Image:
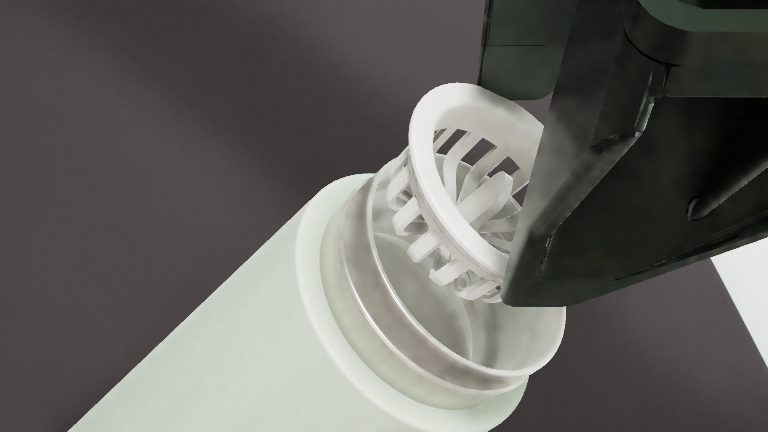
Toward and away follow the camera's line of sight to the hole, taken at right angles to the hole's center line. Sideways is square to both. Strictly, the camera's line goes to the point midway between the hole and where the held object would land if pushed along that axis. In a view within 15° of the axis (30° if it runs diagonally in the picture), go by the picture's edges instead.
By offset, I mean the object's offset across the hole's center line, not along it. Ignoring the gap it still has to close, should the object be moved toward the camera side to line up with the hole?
No

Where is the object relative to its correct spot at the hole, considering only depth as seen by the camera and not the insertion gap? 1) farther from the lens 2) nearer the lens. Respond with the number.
2

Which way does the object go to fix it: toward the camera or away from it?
Away from the camera, 11.8 mm.

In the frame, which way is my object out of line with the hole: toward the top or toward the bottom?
top

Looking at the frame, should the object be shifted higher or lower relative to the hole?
Lower
